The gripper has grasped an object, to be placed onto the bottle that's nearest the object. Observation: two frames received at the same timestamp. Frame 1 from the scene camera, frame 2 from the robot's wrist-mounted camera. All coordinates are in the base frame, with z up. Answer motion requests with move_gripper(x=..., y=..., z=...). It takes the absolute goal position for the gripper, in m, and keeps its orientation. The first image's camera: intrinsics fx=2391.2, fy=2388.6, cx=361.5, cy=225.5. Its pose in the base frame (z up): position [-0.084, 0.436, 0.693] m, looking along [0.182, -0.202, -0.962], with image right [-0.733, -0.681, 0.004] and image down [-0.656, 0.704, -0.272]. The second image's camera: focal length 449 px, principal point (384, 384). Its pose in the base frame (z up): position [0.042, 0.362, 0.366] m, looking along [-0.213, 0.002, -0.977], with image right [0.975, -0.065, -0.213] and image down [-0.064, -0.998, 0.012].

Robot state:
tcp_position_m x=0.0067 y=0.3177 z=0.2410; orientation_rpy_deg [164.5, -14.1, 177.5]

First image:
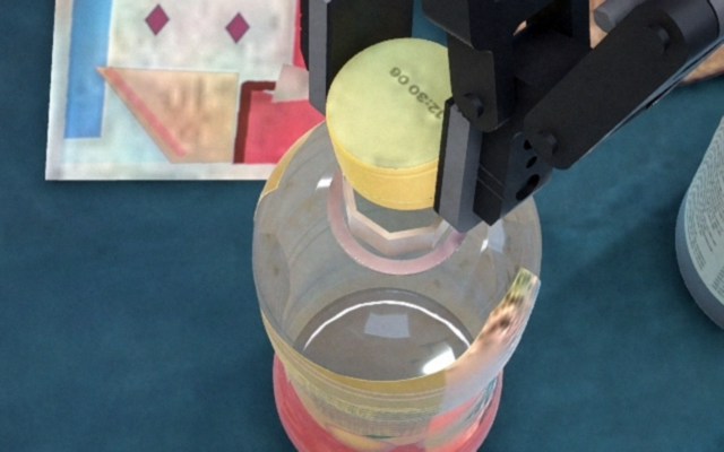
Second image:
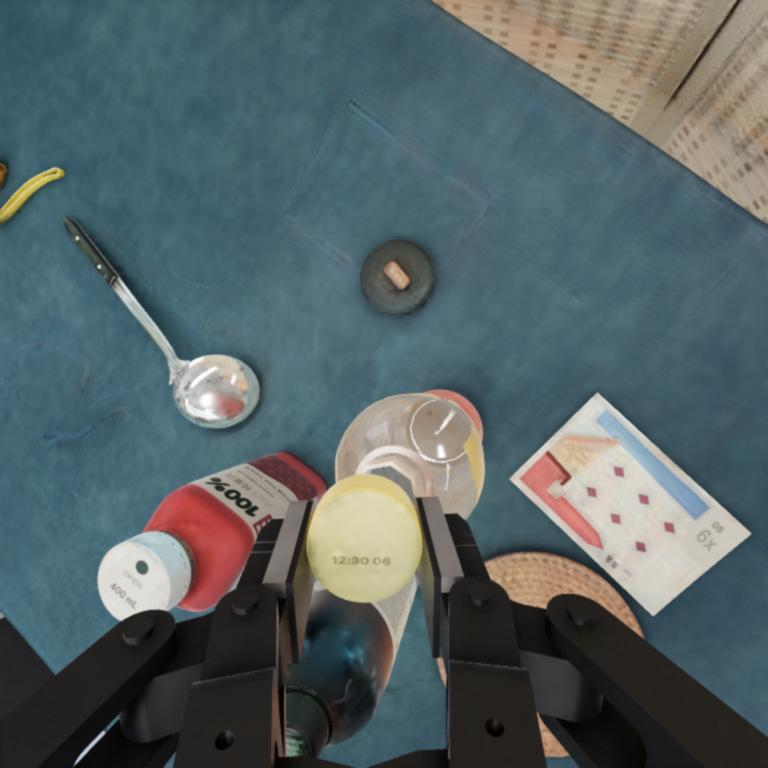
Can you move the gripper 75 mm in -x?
move_gripper(x=-0.0683, y=0.3177, z=0.2410)
